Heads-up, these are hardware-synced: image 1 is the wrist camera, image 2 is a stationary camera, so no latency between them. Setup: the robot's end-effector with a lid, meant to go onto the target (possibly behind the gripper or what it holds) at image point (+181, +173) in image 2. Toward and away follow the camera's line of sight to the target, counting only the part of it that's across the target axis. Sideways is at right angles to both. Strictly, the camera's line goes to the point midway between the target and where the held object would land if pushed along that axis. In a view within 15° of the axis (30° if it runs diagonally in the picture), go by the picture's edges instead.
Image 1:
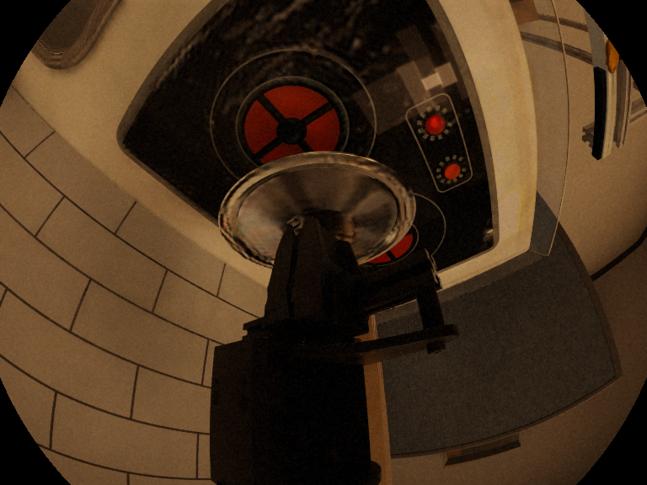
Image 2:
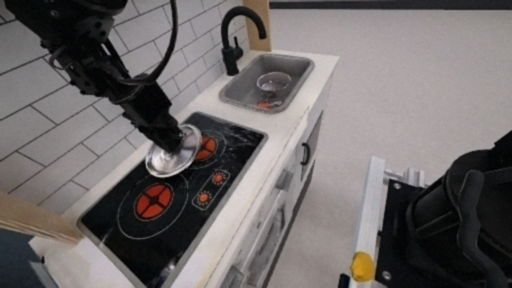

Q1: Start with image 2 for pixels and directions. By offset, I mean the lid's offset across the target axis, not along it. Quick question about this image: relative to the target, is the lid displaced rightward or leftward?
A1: It's displaced rightward.

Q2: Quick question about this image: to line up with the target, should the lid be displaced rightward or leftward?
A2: It should be displaced leftward.

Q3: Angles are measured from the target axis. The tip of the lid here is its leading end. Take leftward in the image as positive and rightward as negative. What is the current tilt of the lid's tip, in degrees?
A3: -10°

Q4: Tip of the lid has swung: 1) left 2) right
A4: 2

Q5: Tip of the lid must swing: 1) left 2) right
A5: 1

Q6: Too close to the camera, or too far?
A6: Too far.
